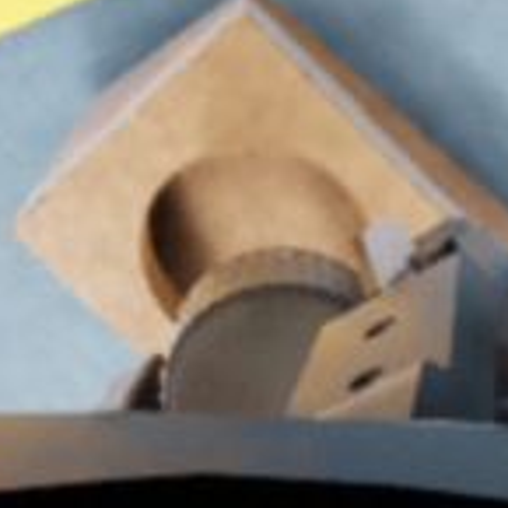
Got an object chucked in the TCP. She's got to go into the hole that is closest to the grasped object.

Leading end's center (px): (287, 357)
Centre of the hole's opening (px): (256, 255)
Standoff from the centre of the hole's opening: 2.73 cm
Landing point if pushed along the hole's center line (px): (285, 279)
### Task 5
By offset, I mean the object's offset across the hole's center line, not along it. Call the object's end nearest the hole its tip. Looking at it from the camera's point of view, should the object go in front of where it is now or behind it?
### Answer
front
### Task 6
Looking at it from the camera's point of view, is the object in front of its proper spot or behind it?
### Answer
behind
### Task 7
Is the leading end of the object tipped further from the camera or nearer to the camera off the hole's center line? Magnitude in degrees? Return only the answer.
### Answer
Further, 9°
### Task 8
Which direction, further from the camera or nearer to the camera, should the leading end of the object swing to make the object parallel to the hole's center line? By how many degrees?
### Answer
Nearer, 9°
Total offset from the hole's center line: 0.57 cm
